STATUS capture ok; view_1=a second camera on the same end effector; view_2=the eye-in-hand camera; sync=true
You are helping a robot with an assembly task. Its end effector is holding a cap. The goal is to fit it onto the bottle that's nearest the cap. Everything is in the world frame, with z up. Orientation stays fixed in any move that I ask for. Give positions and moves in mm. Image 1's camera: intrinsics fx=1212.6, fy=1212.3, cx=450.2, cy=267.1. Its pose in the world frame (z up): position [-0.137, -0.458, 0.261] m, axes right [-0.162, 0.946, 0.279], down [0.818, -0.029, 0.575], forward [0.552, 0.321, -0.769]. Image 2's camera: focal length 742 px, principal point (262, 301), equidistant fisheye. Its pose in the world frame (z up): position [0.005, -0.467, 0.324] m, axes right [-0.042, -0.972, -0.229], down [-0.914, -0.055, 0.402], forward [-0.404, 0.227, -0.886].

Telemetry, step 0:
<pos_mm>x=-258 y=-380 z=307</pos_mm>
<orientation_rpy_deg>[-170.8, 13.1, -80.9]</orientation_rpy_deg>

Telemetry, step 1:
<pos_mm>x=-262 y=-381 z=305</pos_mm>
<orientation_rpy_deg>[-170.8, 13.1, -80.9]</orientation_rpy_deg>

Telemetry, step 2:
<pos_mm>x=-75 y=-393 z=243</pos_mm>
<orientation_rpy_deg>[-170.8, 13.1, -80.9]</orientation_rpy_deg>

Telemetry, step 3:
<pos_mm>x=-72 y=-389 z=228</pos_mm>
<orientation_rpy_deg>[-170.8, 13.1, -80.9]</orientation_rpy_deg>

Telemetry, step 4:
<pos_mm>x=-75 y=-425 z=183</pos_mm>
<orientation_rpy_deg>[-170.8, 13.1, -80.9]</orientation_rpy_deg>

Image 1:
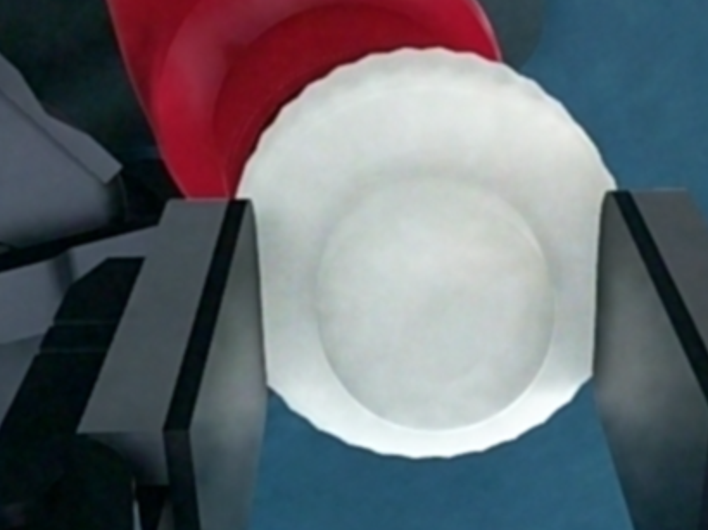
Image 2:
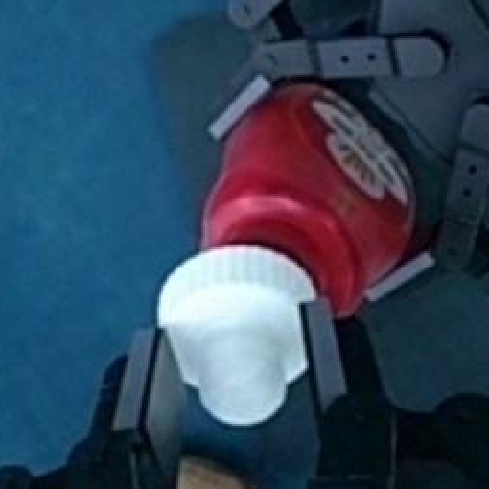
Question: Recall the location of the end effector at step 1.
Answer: x=-262 y=-381 z=305
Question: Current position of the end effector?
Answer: x=-75 y=-425 z=183
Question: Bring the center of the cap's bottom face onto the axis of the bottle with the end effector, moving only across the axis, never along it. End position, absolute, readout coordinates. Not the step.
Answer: x=-75 y=-428 z=183
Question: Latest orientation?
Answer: [-170.8, 13.1, -80.9]
